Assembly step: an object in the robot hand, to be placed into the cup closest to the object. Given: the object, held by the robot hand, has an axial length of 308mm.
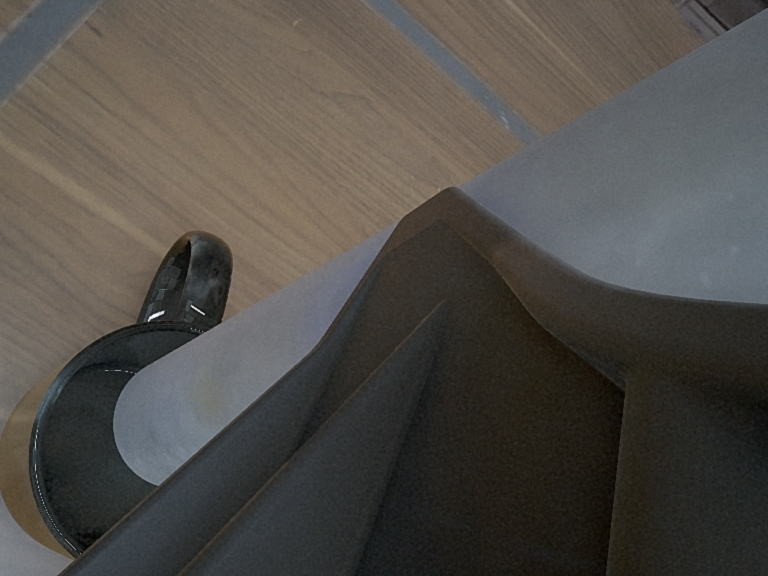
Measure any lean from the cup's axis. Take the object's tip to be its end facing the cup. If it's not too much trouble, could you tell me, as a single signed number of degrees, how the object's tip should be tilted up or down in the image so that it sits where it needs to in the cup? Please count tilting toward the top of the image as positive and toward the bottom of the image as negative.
+2°
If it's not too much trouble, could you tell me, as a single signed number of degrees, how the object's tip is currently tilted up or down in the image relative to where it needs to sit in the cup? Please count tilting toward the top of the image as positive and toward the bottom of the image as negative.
-2°
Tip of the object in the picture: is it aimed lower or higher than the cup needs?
lower
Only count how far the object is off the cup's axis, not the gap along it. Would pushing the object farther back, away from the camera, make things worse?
Yes
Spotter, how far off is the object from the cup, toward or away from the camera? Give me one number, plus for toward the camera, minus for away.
-2.3 mm
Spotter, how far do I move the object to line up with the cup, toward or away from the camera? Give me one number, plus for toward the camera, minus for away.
+2.3 mm
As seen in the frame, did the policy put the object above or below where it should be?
Above
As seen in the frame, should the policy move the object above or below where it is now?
Below
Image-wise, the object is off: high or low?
High
